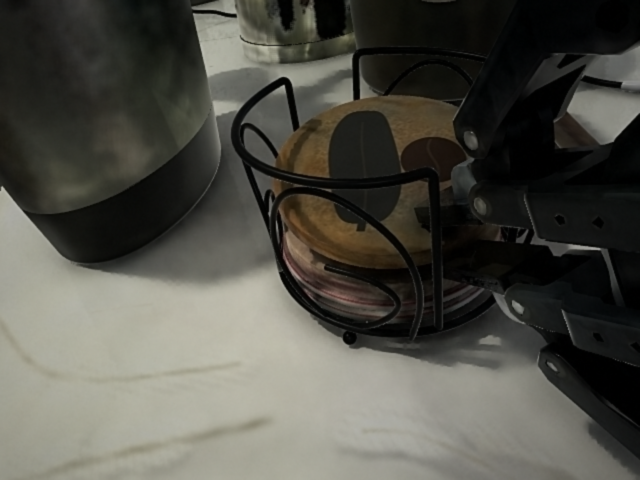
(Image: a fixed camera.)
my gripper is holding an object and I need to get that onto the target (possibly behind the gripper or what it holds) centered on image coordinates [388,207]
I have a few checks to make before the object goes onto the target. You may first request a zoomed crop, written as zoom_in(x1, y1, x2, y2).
zoom_in(230, 90, 600, 460)
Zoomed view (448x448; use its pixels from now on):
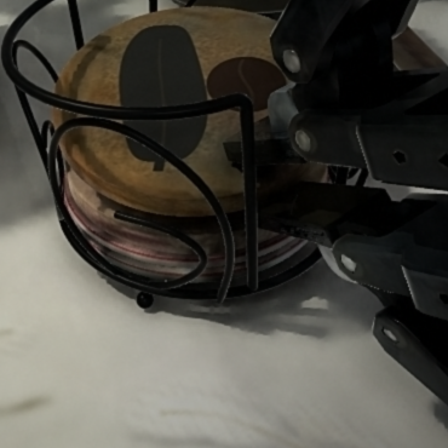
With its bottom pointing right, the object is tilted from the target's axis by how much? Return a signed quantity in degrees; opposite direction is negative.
-1
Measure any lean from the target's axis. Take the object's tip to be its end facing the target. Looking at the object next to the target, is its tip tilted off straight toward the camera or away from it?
Its tip is tilted off away from the camera.
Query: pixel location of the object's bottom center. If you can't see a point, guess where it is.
(190, 106)
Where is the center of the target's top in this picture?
(191, 142)
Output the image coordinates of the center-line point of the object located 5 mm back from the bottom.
(190, 96)
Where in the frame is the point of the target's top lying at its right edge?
(328, 137)
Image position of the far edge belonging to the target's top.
(189, 79)
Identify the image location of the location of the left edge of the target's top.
(64, 147)
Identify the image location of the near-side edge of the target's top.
(194, 234)
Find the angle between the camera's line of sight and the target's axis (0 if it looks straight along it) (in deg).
55°
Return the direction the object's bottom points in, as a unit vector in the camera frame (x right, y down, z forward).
[0.11, 0.64, 0.76]
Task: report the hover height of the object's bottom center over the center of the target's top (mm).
15.8 mm
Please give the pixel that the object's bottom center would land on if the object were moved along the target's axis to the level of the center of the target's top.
(191, 141)
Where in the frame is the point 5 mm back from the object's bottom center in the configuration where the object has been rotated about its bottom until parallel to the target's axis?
(190, 94)
